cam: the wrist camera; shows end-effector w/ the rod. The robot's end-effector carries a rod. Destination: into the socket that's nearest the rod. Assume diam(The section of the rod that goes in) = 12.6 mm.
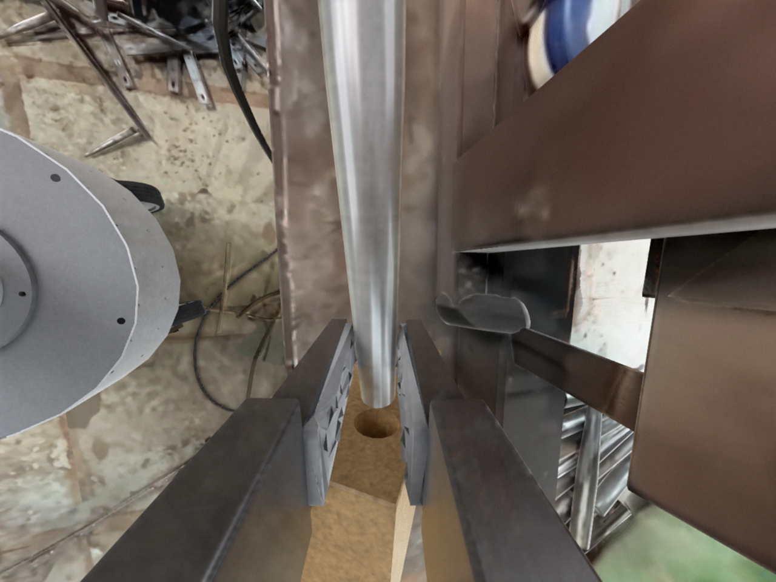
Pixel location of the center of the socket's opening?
[376, 422]
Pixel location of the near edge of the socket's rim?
[375, 438]
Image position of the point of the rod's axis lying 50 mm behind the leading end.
[372, 246]
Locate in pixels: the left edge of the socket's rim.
[353, 420]
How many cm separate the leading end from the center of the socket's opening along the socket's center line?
0.91 cm
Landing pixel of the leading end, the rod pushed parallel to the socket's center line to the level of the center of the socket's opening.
[376, 423]
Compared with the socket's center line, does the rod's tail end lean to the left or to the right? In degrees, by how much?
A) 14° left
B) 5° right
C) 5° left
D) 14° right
C
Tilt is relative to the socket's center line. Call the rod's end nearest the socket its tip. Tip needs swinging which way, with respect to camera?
Toward the camera.
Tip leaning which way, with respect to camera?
Away from the camera.
